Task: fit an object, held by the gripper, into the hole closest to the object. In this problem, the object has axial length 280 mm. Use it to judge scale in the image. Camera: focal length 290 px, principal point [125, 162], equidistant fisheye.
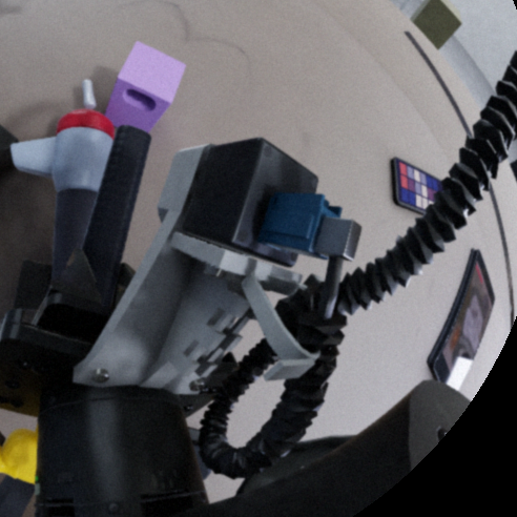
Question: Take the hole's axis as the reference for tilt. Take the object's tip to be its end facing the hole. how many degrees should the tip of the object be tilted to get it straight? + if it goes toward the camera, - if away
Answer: +11°

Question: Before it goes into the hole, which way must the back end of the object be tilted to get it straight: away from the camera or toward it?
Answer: The back end must be tilted 11° away from the camera.

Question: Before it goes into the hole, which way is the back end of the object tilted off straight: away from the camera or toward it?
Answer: The back end is tilted 11° toward the camera.

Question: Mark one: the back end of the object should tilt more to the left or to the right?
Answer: left

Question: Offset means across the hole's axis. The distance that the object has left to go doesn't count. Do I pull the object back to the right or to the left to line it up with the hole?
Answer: left

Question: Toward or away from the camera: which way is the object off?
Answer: Toward the camera

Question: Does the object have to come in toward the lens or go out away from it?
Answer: out

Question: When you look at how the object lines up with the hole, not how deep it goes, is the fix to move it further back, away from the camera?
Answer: Yes
